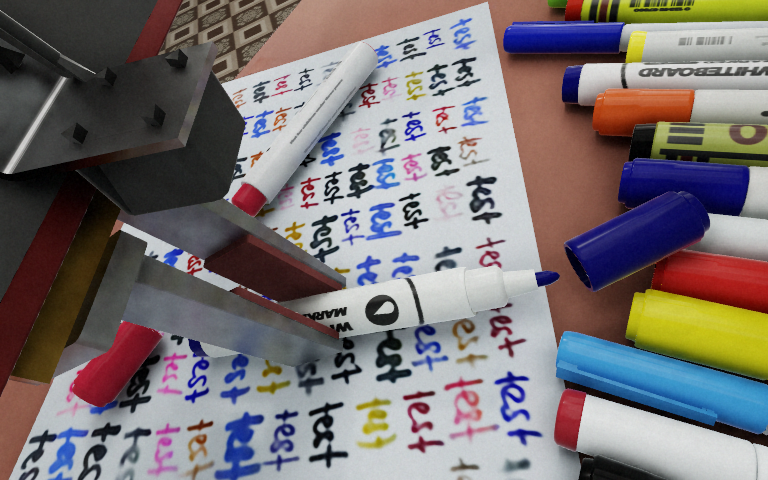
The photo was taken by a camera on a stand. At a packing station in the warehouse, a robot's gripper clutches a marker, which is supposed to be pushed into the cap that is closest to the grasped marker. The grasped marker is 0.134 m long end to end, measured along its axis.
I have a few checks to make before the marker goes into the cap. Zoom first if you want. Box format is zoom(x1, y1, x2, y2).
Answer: zoom(470, 220, 620, 370)
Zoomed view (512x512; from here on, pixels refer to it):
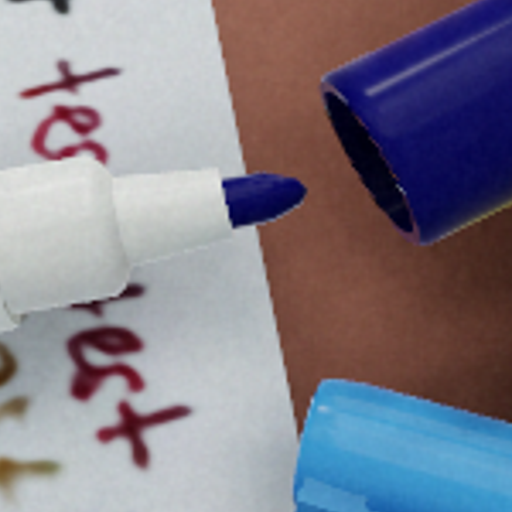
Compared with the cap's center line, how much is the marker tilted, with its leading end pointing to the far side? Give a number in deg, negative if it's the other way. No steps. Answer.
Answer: -8
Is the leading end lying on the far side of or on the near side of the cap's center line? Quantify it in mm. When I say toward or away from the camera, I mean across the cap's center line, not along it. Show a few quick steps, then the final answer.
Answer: Leading end at (308, 189), cap at (367, 162)
Gap along the axis ≈ 5.3 mm
Pushed straight in, it lands at (367, 161)
Its miss has a component of 0.2 px to the far side
Scale that way ≈ 2.11 px/mm
Offset = 0.2 / 2.11 = 0.1 mm
Answer: far side, 0.1 mm
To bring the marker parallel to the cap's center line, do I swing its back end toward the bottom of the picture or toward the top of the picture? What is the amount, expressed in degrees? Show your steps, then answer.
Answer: Leading end at (308, 189)
20 mm back along its center line: (75, 230)
If it were straight, that would be at (96, 292)
The difference has a component of 65.6 px toward the top of the picture
At about 11.53 px/mm, that's 65.6 / 11.53 = 5.7 mm
Its back end leans asin(5.7 / 20) = 17° that way, so its leading end points toward the bottom of the picture
Answer: down, 17 degrees
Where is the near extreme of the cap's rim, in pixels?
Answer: (381, 155)
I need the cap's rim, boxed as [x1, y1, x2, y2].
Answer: [325, 91, 412, 234]
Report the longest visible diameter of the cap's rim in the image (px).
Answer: 165 px
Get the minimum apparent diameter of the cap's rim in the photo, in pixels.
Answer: 29 px
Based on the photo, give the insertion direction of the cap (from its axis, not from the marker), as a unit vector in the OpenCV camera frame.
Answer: [0.87, -0.46, -0.16]
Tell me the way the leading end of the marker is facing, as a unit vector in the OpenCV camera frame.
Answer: [0.92, -0.21, -0.34]
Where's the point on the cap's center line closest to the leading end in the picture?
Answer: (309, 190)
